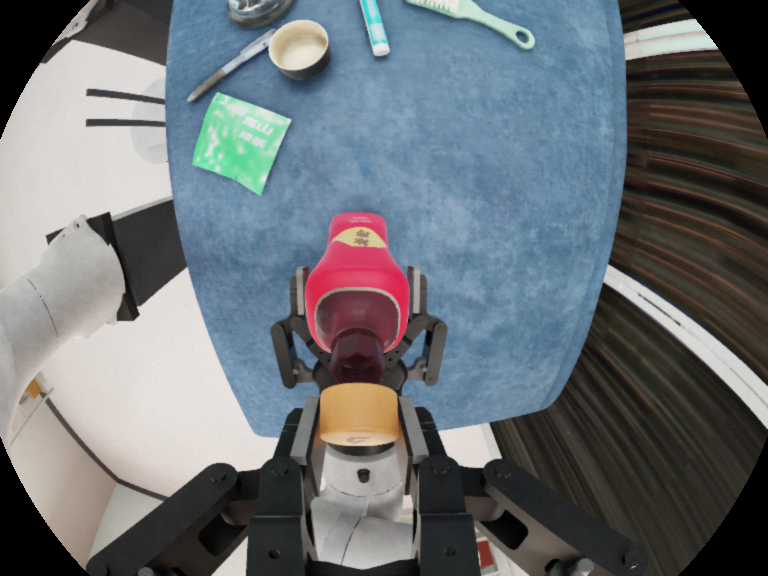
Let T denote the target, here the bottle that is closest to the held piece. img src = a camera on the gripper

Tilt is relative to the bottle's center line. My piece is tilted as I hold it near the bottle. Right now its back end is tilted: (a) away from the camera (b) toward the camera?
a

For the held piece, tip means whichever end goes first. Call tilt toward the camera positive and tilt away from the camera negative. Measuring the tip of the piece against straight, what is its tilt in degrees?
+21.8°

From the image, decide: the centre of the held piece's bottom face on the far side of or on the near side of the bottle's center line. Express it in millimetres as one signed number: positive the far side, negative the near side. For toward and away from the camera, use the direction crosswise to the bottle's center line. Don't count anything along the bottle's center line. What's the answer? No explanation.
-2.5

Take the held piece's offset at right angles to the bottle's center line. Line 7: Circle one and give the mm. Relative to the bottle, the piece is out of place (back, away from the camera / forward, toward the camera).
Forward, toward the camera, 2.5 mm

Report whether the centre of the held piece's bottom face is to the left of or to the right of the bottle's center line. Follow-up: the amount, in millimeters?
0.3 mm right

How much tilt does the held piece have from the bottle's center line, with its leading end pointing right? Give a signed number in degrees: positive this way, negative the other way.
0.9
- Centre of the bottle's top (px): (357, 373)
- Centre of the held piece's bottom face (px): (358, 396)
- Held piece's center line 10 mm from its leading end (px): (359, 420)
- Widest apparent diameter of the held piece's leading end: 76 px
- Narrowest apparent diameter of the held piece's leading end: 26 px
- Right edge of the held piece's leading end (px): (396, 396)
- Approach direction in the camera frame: [-0.08, -0.44, 0.90]
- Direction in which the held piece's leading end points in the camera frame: [-0.04, -0.74, 0.67]
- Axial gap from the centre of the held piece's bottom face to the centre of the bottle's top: 16.9 mm
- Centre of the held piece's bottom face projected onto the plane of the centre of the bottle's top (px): (358, 368)
